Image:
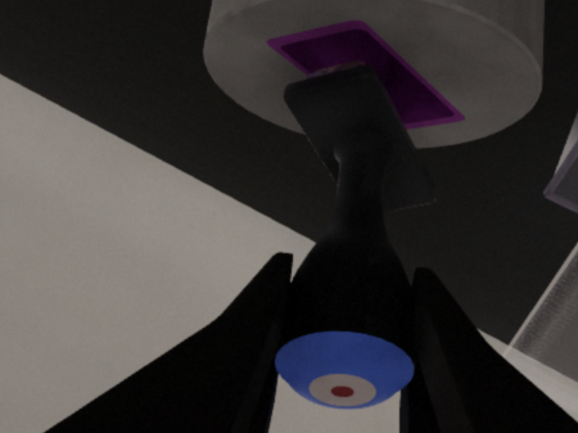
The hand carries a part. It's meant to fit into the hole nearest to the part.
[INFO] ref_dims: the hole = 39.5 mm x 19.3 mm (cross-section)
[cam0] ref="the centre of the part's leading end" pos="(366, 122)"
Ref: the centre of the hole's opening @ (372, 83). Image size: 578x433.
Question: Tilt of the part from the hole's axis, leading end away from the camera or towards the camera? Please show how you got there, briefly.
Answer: If it were straight, the part would be seen about 66° from end-on
It's seen about 46° from end-on
Its back end leans 66 - 46 = 20° towards the camera, so its leading end points away from the camera
Final answer: away
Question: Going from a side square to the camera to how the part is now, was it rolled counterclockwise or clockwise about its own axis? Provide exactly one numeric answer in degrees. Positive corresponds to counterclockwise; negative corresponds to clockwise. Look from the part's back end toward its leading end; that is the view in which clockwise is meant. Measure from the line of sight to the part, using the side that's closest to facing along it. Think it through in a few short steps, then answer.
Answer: Across its leading end, its midline runs from (338, 128) to (394, 115)
Square to the camera, that would run from (336, 119) to (396, 124)
So it's rolled about 25° counterclockwise
Final answer: 25
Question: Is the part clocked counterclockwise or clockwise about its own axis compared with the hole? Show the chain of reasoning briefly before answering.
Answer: Across its leading end, its midline runs from (338, 128) to (394, 115)
Matched to the hole, that would run from (340, 131) to (393, 112)
So it's rolled about 8° clockwise
Final answer: clockwise
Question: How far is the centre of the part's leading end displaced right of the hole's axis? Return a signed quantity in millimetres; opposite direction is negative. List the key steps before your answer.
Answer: Leading end at (366, 122), hole at (372, 83)
Gap along the axis ≈ 7.2 mm
Pushed straight in, it lands at (370, 90)
Its miss has a component of 1.8 px left
Scale that way ≈ 4.84 px/mm
Offset = 1.8 / 4.84 = 0.4 mm
Final answer: -0.4
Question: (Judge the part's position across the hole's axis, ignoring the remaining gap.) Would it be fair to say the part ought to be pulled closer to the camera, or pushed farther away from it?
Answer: pulled
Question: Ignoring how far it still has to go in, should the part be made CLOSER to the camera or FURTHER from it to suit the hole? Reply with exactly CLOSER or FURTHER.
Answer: CLOSER
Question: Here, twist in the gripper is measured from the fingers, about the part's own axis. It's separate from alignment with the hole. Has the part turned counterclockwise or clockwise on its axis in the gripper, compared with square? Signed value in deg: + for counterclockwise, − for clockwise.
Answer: 28
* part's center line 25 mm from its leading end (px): (358, 217)
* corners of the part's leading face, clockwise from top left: (305, 71), (364, 55), (421, 168), (368, 179)
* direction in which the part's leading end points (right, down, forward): [0.04, -0.74, 0.67]
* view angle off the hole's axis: 63°
